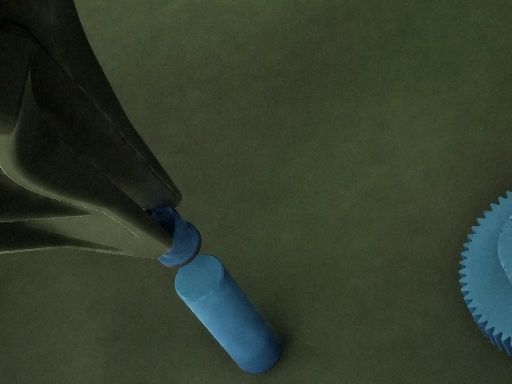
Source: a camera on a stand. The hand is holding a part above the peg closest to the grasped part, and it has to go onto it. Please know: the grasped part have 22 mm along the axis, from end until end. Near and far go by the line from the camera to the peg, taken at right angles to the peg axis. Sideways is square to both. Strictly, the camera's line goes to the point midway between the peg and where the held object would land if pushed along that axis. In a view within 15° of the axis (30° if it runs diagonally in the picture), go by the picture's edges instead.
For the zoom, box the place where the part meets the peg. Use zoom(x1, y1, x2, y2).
zoom(130, 200, 270, 340)
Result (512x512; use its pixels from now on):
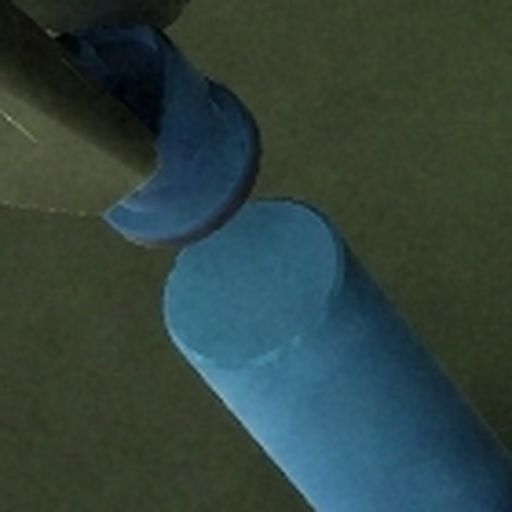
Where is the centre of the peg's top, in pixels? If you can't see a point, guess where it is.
(251, 280)
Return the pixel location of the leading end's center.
(182, 168)
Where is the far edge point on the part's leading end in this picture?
(136, 112)
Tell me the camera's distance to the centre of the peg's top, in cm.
41.1 cm
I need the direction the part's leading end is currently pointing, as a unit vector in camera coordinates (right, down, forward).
[0.37, 0.43, 0.82]
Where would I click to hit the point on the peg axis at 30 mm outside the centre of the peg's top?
(92, 85)
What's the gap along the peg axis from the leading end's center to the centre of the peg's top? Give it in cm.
0.9 cm
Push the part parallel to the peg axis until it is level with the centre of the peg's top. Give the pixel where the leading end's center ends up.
(227, 224)
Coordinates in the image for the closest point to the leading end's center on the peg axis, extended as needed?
(205, 224)
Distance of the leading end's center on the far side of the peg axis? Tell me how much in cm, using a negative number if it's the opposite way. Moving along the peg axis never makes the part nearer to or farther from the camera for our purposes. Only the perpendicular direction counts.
0.6
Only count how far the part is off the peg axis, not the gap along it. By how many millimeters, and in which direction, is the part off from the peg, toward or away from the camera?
6 mm away from the camera
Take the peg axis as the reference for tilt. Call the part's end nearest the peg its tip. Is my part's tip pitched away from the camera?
Yes.
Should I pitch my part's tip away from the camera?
No.
